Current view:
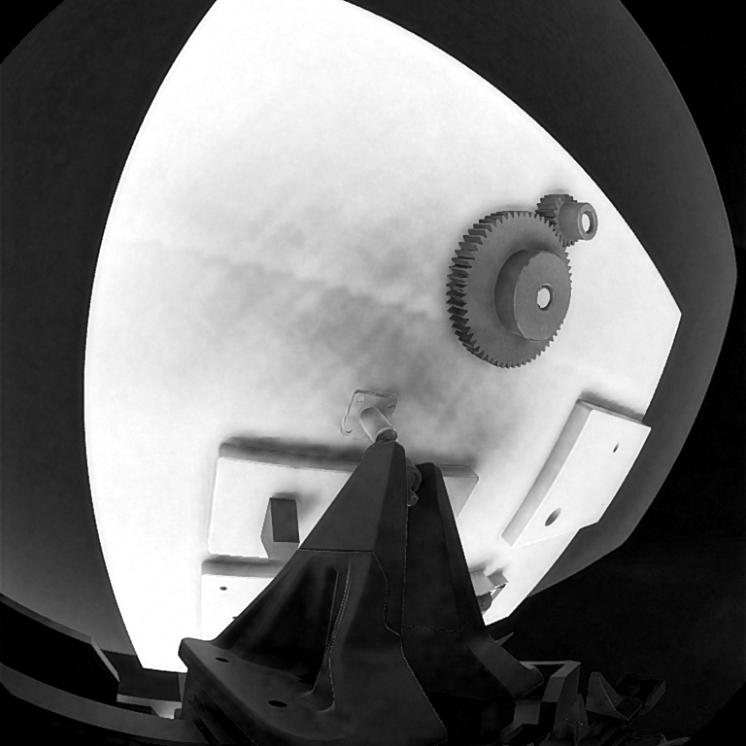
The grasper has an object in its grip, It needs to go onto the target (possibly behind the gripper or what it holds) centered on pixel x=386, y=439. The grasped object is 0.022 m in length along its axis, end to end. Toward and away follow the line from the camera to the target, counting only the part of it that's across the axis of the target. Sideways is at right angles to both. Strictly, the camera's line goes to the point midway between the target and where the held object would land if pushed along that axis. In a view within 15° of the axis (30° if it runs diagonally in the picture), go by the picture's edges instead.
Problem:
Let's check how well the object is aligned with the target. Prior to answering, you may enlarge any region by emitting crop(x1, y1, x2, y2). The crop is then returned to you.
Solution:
crop(320, 400, 440, 520)
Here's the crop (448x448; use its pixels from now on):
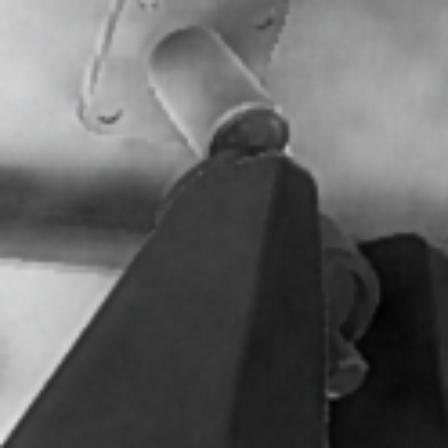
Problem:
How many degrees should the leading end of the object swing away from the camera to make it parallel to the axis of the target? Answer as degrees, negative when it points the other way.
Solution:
0
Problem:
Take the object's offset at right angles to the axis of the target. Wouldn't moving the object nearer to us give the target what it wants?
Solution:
Yes
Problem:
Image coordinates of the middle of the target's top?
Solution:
[249, 145]
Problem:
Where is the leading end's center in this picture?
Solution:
[230, 215]
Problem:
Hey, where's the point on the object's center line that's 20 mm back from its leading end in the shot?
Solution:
[332, 361]
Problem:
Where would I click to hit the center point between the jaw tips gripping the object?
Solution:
[301, 206]
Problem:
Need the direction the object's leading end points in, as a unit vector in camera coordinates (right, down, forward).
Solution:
[-0.36, -0.35, 0.86]
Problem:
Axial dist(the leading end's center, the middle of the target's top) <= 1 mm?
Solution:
no
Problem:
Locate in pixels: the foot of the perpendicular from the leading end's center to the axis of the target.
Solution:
[263, 164]
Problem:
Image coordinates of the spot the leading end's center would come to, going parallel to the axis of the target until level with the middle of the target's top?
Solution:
[217, 195]
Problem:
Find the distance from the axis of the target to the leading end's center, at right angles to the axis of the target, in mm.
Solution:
5.5 mm
